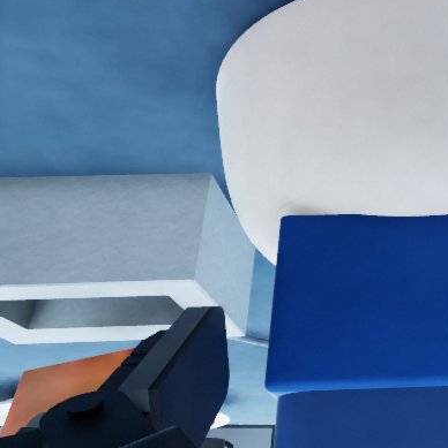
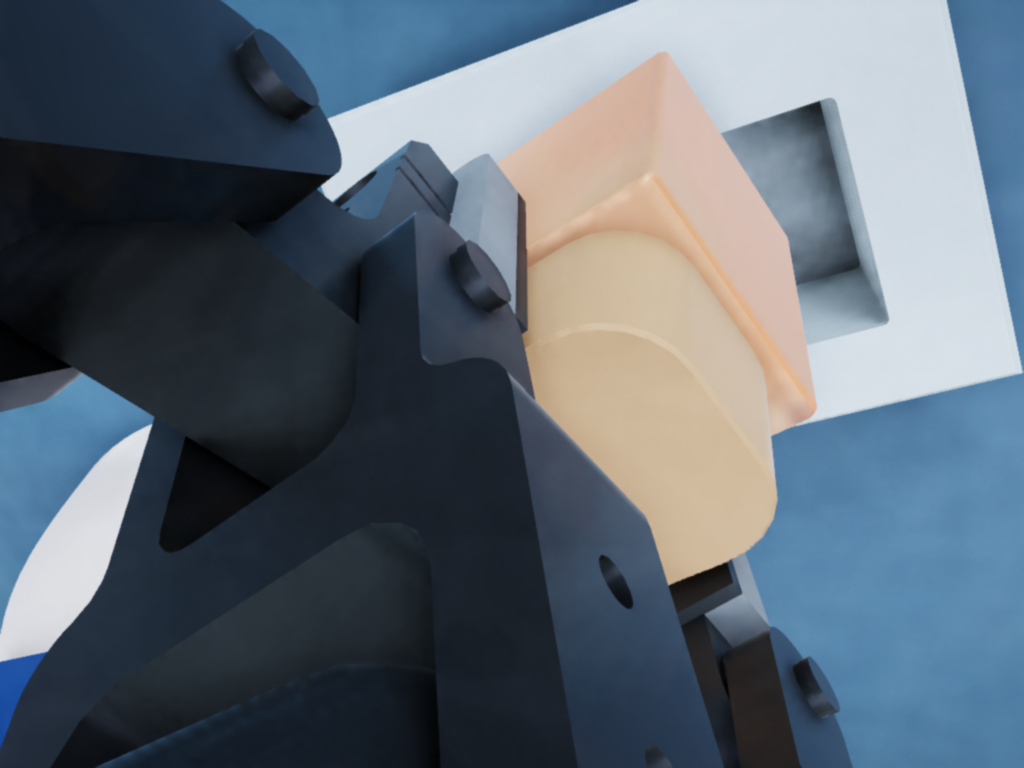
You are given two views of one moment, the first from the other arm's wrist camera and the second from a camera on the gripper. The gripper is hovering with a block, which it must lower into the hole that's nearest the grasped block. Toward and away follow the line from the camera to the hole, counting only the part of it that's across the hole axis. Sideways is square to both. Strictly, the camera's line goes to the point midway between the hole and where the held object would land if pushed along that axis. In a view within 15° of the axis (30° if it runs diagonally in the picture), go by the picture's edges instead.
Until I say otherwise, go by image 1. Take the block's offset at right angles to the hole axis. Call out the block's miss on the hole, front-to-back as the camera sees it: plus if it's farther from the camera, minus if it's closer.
+4.4 mm
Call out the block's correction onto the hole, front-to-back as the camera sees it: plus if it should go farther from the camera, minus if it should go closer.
-4.4 mm
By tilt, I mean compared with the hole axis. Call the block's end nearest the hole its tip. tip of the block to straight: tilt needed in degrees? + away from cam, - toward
-12°
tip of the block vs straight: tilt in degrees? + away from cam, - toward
+12°
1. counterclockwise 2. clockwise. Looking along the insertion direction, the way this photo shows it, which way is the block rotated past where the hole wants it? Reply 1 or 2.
1
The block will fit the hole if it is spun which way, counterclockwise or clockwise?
clockwise
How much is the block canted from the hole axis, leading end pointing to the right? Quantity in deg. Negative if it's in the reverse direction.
3
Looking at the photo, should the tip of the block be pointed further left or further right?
It should be pointed further left.
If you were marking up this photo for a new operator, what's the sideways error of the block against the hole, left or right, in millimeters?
Right, 14.9 mm
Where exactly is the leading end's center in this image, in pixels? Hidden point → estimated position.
[125, 372]
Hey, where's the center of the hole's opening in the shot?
[93, 313]
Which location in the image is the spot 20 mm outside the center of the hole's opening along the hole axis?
[80, 368]
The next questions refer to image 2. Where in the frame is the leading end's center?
[535, 268]
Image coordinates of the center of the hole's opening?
[646, 277]
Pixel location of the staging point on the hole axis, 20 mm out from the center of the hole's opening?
[636, 314]
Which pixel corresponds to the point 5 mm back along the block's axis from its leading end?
[530, 285]
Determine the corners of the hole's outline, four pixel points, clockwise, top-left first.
[416, 233], [834, 95], [890, 323], [490, 426]
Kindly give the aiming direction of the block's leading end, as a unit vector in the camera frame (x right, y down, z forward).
[0.15, -0.56, 0.82]
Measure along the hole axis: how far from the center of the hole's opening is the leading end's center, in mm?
19.6 mm
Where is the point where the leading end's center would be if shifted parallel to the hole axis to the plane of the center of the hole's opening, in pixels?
[556, 236]
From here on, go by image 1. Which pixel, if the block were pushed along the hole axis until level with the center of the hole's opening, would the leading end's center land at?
[136, 320]
